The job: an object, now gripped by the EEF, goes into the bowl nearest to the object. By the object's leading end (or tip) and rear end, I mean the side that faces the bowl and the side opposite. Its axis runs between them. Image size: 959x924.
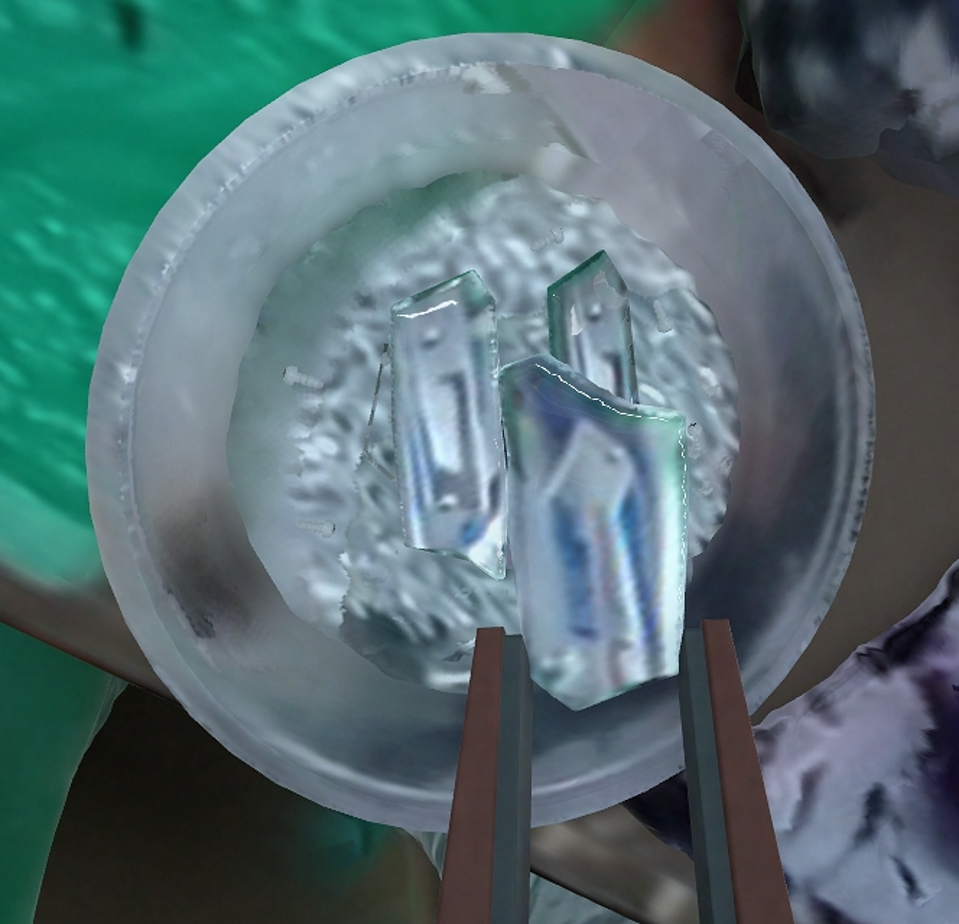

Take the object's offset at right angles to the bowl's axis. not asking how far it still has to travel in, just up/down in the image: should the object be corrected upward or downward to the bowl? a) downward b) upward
b
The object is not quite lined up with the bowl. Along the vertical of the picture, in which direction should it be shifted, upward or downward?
Upward
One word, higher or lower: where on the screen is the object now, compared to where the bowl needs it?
lower
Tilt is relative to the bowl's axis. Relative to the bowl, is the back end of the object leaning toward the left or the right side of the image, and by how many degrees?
Toward the left side, 17 degrees
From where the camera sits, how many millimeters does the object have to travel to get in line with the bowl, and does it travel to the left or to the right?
6 mm, to the left
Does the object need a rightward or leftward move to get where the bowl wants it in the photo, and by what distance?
Leftward, 6 mm
